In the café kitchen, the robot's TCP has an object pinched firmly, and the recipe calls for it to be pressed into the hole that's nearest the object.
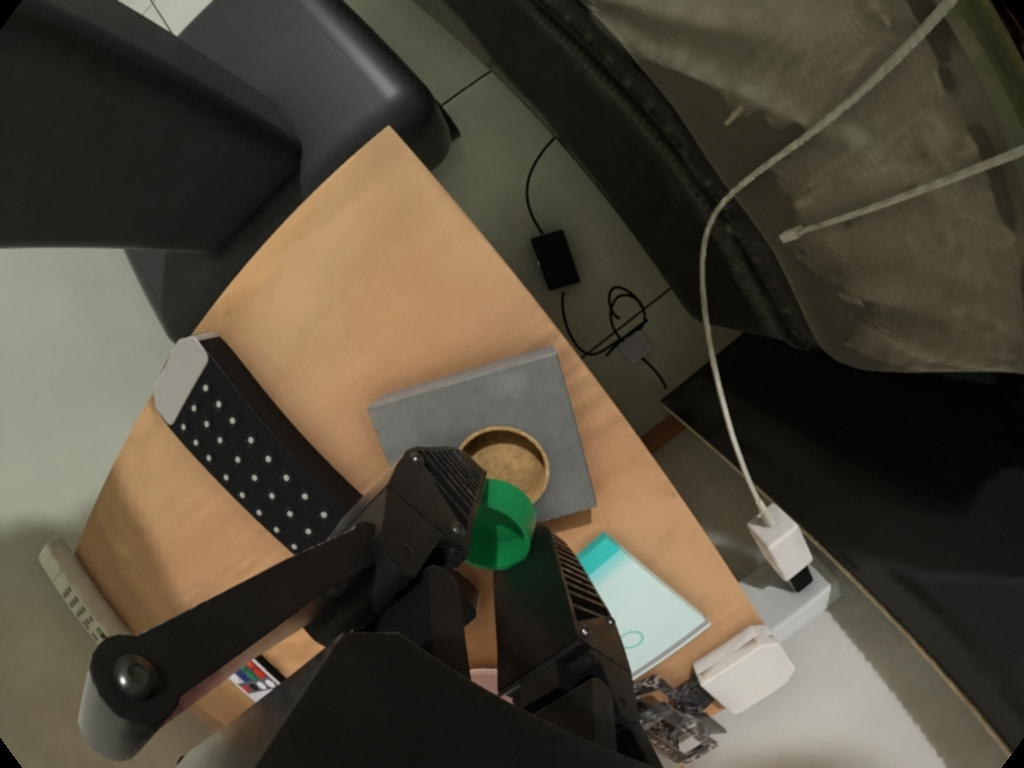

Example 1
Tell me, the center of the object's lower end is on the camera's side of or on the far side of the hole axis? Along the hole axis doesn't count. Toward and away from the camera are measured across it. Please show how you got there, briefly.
Leading end at [494, 511], hole at [500, 472]
Gap along the axis ≈ 7.5 mm
Pushed straight in, it lands at [495, 501]
Its miss has a component of 29.7 px away from the camera
Scale that way ≈ 2.42 px/mm
Offset = 29.7 / 2.42 = 12.3 mm
Answer: far side
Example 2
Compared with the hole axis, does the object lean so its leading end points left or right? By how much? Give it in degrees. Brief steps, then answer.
Leading end at [494, 511]
10 mm back along its center line: [488, 528]
If it were straight, that would be at [492, 525]
The difference has a component of 4.4 px left
At about 2.97 px/mm, that's 4.4 / 2.97 = 1.5 mm
Its back end leans asin(1.5 / 10) = 9° that way, so its leading end points right
Answer: 9 deg right
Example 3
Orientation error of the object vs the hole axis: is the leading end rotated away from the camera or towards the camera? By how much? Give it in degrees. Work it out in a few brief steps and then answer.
Leading end at [494, 511]
10 mm back along its center line: [488, 528]
If it were straight, that would be at [492, 525]
The difference has a component of 4.5 px away from the camera
At about 2.49 px/mm, that's 4.5 / 2.49 = 1.8 mm
Its back end leans asin(1.8 / 10) = 10° that way, so its leading end points towards the camera
Answer: 10 deg towards
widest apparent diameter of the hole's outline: 89 px
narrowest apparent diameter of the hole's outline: 81 px
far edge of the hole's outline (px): [495, 510]
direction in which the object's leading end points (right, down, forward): [0.19, -0.36, 0.91]
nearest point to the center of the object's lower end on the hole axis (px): [499, 480]
